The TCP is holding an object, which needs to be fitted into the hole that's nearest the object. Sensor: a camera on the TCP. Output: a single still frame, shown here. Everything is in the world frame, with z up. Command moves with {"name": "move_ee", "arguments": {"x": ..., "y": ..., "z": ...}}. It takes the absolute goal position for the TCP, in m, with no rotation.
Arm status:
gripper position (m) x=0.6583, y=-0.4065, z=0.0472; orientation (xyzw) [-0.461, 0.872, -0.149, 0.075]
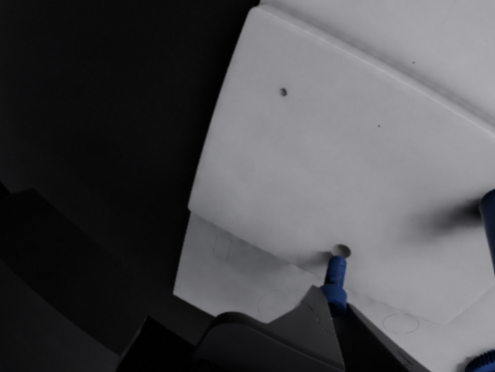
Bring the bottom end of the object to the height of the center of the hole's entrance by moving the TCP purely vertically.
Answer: {"name": "move_ee", "arguments": {"x": 0.6583, "y": -0.4065, "z": 0.0428}}
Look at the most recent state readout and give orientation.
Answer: [-0.461, 0.872, -0.149, 0.075]
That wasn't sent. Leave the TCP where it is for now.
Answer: {"name": "move_ee", "arguments": {"x": 0.6583, "y": -0.4065, "z": 0.0472}}
